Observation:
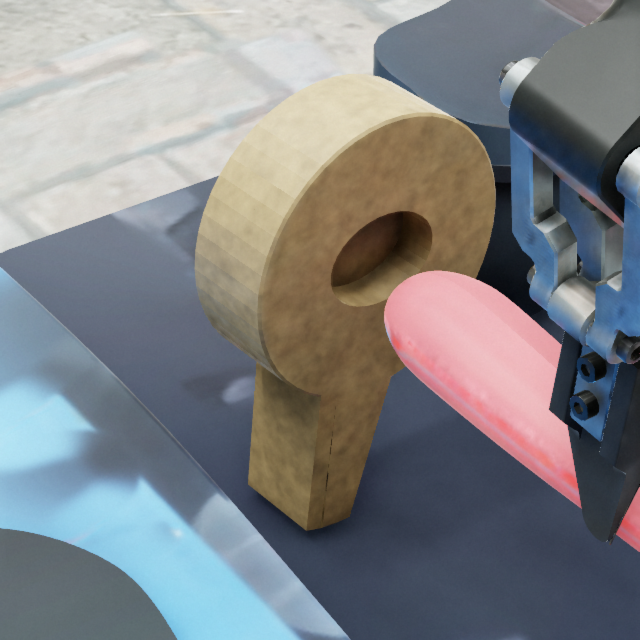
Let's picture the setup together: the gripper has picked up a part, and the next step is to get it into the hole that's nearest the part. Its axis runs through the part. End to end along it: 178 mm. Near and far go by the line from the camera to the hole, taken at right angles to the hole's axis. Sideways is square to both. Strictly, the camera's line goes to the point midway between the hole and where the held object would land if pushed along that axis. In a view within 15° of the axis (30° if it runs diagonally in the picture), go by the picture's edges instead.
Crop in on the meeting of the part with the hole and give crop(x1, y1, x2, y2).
crop(250, 130, 550, 430)
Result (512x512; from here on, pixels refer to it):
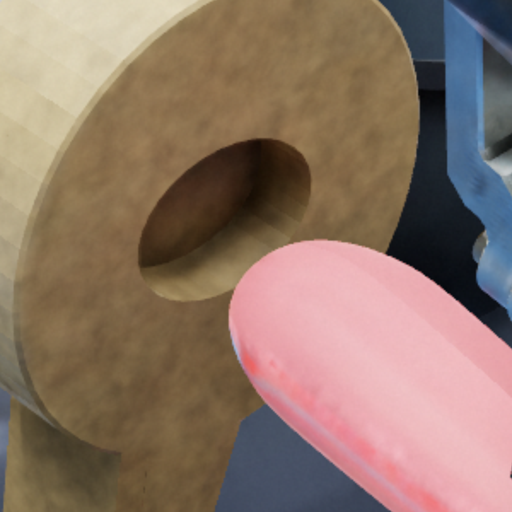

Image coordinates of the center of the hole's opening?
(226, 220)

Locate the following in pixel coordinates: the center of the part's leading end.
(275, 281)

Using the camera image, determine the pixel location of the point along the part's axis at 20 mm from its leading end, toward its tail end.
(372, 357)

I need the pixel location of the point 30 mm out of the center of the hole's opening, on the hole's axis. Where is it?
(373, 316)

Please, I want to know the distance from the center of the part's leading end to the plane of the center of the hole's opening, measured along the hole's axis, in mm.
10.5 mm

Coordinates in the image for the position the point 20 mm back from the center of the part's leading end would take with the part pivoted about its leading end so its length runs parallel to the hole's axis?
(374, 347)

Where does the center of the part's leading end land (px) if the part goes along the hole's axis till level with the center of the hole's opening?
(224, 248)

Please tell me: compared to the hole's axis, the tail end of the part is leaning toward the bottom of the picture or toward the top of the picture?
Down

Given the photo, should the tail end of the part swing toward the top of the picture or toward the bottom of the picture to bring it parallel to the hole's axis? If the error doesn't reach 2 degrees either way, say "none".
Up

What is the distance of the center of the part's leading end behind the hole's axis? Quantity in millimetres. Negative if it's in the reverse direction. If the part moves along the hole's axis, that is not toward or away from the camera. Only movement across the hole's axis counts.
3.3

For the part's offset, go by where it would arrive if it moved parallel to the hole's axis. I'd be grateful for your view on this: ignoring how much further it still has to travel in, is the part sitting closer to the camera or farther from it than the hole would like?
farther

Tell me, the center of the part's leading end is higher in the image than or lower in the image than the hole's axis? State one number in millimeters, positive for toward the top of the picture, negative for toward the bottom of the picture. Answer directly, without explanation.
-3.4

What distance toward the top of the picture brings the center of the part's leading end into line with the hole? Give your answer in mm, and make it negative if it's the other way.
3.4

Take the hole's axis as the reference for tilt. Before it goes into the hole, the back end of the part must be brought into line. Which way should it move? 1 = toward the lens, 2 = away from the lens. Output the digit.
1

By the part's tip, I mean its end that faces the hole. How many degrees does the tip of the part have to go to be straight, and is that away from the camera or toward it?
3°, away from the camera
